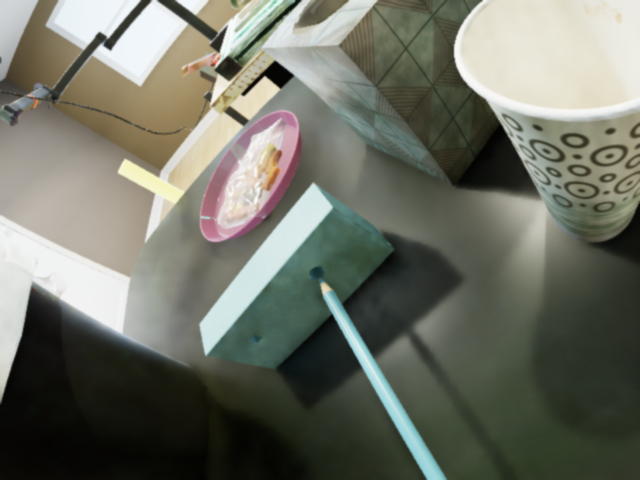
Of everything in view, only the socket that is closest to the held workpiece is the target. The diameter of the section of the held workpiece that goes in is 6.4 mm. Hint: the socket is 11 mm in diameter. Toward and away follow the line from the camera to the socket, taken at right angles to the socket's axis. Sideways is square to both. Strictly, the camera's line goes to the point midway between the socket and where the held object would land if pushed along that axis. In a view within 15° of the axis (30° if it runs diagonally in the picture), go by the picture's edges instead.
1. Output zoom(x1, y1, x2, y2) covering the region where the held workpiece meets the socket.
zoom(260, 210, 360, 310)
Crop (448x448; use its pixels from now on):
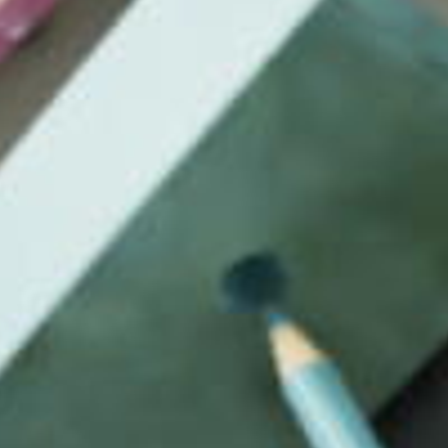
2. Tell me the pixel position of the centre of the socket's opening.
(254, 282)
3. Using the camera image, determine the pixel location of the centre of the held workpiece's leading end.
(267, 306)
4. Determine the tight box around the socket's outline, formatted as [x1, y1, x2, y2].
[217, 252, 290, 312]
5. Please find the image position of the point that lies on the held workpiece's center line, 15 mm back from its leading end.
(311, 383)
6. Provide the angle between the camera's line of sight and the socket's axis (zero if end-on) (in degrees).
48
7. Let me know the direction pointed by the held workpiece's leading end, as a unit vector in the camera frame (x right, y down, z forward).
[-0.37, -0.58, 0.73]
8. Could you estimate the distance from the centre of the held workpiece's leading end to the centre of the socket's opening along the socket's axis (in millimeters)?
7
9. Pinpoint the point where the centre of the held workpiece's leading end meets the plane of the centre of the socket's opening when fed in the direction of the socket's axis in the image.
(247, 271)
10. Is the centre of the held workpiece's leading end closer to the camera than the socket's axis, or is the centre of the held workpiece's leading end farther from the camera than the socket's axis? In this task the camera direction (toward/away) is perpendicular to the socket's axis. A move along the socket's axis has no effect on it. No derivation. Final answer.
closer
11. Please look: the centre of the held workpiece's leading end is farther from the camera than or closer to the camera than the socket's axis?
closer
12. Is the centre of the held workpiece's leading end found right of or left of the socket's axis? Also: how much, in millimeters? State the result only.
0 mm
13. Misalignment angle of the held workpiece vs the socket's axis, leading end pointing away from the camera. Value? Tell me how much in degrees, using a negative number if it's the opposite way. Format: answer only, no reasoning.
0
